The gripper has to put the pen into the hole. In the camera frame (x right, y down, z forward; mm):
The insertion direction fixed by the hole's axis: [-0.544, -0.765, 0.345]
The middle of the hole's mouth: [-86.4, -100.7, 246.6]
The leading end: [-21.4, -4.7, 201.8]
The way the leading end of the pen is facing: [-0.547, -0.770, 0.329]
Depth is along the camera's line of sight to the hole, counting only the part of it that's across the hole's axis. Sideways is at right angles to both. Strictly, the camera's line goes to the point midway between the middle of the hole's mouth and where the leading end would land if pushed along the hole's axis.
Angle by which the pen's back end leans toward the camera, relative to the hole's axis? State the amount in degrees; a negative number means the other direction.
-1
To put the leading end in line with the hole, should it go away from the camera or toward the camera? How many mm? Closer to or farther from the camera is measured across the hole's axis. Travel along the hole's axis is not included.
2 mm away
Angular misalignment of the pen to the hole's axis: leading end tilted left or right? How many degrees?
0°
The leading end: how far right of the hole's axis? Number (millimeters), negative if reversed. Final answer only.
-3
